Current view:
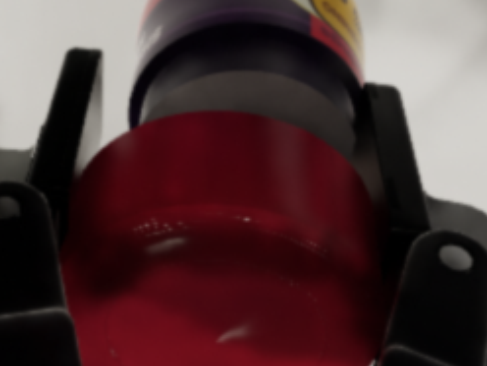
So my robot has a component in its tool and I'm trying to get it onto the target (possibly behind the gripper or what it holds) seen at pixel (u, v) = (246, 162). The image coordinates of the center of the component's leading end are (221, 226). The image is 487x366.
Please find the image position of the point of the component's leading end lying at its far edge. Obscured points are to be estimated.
(217, 324)
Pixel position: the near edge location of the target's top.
(251, 70)
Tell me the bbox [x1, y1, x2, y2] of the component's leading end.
[70, 108, 374, 324]
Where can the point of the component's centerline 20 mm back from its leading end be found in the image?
(216, 328)
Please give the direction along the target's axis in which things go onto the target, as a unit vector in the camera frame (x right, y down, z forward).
[0.06, -0.51, 0.86]
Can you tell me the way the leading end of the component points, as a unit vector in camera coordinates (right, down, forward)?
[0.05, -0.53, 0.84]
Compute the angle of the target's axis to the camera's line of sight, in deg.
41°
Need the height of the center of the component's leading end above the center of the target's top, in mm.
19.1 mm
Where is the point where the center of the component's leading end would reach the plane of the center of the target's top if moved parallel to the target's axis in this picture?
(225, 150)
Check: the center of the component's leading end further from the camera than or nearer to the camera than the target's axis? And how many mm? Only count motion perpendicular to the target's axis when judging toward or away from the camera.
nearer, 2.6 mm
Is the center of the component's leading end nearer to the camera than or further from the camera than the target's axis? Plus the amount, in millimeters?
nearer, 2.6 mm
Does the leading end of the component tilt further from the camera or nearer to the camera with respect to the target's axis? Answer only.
nearer
